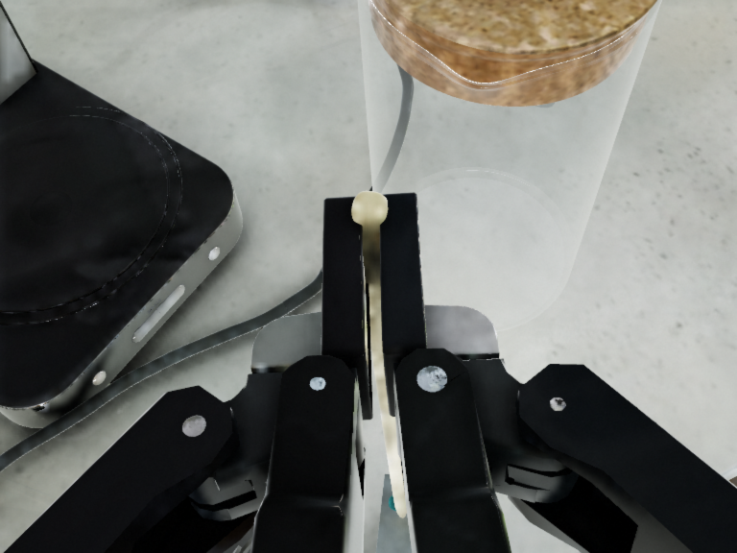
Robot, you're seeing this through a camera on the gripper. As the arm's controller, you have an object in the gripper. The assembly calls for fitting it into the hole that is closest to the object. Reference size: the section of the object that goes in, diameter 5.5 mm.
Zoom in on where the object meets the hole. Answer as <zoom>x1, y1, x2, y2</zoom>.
<zoom>340, 453, 440, 553</zoom>
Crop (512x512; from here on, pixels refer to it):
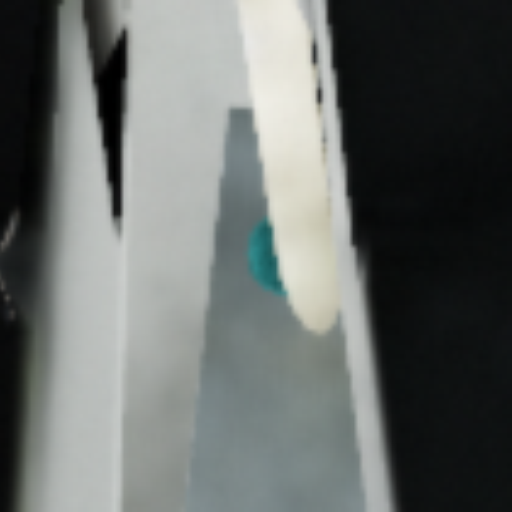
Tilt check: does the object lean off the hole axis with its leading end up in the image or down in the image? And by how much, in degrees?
0 degrees
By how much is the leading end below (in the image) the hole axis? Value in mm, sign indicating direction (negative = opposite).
6.1
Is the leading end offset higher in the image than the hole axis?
No
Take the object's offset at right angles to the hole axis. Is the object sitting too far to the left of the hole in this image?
No
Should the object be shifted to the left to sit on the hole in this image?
Yes
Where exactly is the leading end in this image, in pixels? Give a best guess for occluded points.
(318, 318)
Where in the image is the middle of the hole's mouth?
(289, 253)
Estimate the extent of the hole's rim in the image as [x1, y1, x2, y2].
[251, 214, 328, 292]
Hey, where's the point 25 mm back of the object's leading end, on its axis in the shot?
(309, 234)
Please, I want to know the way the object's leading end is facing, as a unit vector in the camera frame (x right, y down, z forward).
[0.06, 0.50, 0.86]
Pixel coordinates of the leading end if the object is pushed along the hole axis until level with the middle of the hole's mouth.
(319, 328)
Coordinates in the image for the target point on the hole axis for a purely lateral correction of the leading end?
(289, 243)
